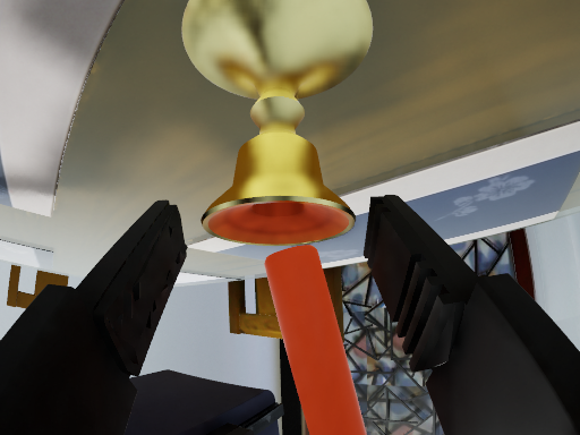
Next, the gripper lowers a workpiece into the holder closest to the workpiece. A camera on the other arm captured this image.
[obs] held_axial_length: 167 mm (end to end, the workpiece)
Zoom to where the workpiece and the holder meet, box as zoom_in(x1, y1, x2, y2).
zoom_in(170, 140, 460, 430)
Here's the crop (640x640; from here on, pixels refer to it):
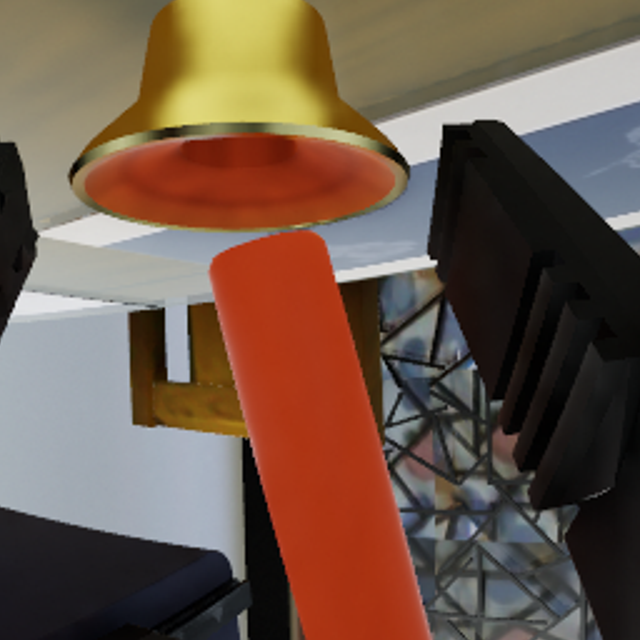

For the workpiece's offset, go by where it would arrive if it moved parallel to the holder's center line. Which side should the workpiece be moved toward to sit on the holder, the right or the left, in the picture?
left

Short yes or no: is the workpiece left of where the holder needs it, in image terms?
No

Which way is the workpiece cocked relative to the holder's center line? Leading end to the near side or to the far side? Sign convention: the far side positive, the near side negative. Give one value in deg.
0

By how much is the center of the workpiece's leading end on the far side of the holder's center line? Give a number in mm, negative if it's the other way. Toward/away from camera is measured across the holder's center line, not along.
-3.5

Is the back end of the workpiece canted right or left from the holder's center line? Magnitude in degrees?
right, 13 degrees

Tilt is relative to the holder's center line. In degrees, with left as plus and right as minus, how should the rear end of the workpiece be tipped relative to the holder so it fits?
+13°
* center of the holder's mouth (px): [239, 195]
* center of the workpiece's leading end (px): [264, 248]
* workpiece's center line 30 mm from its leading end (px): [345, 551]
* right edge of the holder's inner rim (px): [387, 191]
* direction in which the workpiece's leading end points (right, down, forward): [-0.25, -0.92, 0.31]
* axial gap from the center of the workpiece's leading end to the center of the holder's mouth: 6.4 mm
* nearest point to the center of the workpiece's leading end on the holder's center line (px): [240, 256]
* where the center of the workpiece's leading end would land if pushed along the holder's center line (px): [262, 184]
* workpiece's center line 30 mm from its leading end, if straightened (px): [273, 562]
